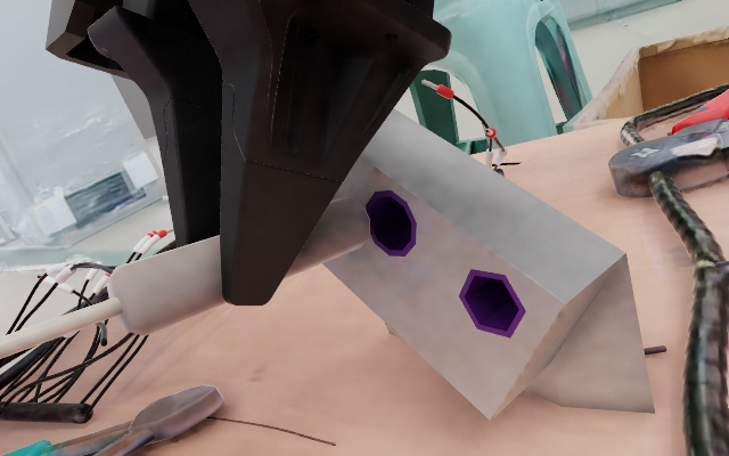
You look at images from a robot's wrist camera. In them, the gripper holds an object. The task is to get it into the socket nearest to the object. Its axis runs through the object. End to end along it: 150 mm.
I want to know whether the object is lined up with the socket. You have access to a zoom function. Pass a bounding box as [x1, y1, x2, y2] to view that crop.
[190, 120, 470, 400]
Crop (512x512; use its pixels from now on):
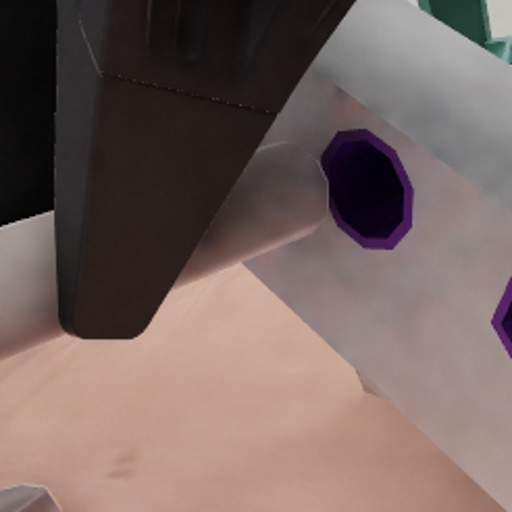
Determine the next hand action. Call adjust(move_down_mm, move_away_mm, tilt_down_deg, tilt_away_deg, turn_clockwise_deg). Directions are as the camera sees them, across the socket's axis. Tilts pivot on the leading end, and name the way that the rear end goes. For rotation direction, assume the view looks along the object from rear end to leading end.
adjust(4.9, -7.5, 1, 1, 0)
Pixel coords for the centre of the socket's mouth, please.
(365, 190)
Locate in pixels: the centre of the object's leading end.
(303, 184)
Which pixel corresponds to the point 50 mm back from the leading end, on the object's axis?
(43, 277)
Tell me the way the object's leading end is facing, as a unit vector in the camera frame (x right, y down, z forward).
[0.71, -0.27, 0.65]
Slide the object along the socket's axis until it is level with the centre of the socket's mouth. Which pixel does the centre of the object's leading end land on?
(327, 174)
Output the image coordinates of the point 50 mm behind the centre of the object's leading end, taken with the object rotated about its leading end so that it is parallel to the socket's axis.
(43, 284)
